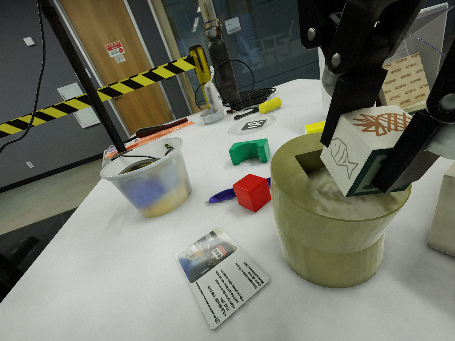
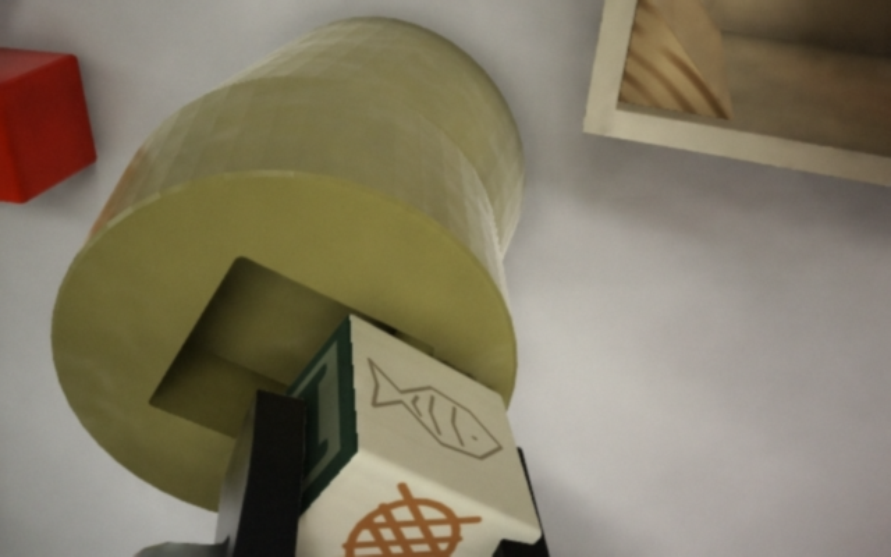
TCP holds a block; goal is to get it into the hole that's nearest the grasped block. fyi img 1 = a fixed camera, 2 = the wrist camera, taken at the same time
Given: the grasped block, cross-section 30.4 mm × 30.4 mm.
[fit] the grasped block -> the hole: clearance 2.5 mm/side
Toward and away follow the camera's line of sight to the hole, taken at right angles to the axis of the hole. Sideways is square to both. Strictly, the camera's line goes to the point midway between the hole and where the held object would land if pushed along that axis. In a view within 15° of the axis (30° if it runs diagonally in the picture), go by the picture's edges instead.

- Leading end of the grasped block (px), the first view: (358, 172)
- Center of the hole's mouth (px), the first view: (333, 166)
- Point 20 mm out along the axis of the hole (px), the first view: (341, 140)
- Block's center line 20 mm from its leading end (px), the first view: (374, 143)
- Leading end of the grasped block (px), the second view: (374, 417)
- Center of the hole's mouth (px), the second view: (289, 376)
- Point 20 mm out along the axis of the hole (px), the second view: (275, 467)
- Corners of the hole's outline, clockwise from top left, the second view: (237, 253), (436, 348), (332, 477), (146, 404)
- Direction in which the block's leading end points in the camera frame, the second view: [-0.12, -0.51, 0.85]
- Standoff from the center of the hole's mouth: 6.5 mm
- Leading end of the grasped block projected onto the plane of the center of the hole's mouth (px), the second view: (375, 390)
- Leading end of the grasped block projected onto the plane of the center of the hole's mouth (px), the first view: (354, 180)
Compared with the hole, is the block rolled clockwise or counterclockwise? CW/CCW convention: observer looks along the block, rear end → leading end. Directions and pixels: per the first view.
Clockwise
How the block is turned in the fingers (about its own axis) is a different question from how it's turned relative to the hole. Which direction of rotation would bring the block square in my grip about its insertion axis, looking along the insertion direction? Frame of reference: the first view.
Counterclockwise
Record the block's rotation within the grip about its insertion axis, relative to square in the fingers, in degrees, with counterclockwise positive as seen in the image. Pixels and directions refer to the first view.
-14.9°
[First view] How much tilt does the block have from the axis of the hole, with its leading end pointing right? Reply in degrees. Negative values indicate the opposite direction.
-5.3
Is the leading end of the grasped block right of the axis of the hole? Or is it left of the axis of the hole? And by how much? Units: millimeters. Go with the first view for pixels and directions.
Right, 12.6 mm
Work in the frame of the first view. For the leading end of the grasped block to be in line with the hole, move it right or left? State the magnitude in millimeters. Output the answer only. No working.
Left, 12.6 mm
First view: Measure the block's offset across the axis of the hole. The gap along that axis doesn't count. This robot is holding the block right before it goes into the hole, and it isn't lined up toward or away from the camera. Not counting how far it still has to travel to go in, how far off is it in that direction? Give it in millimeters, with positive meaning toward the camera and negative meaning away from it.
+7.0 mm
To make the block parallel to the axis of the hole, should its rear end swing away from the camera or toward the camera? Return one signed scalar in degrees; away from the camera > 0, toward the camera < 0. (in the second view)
4.1
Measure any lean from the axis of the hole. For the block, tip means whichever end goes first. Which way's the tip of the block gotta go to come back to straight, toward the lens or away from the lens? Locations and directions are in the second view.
Toward
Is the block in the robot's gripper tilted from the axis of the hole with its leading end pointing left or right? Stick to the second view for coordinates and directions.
Left
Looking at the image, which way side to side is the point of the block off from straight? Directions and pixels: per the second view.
Left
